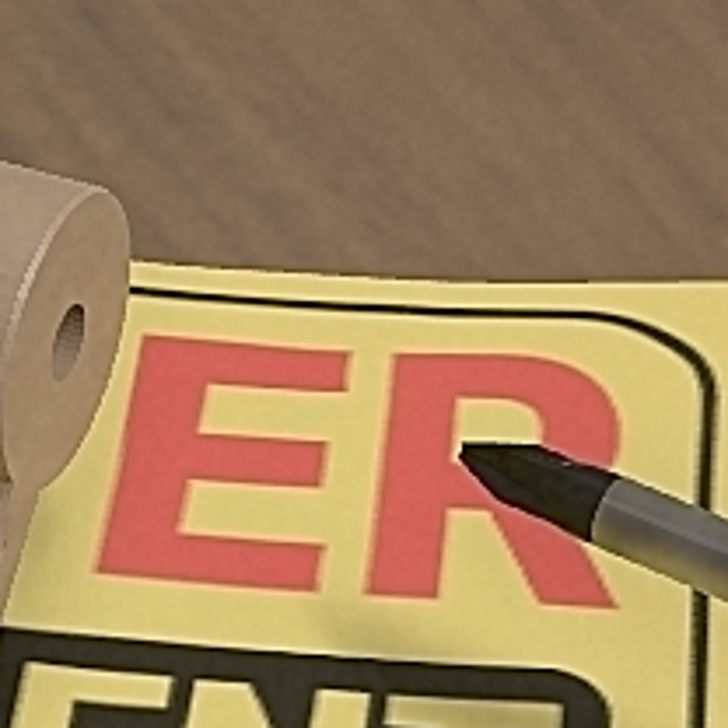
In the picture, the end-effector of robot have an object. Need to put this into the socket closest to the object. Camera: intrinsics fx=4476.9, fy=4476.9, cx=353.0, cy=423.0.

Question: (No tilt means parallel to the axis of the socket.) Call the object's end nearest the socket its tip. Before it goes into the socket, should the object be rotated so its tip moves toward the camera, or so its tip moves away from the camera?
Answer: It should be rotated so its tip moves toward the camera.
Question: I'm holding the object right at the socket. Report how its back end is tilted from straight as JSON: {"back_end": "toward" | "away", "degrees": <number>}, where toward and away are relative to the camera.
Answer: {"back_end": "toward", "degrees": 11}
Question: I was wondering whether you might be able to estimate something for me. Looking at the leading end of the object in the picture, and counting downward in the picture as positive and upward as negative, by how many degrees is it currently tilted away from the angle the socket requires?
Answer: -7°
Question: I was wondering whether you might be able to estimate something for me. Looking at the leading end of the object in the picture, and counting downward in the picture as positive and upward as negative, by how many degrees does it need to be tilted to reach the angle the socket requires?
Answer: +7°
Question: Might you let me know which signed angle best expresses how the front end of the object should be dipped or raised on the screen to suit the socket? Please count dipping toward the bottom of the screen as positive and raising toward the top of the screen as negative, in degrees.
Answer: +7°
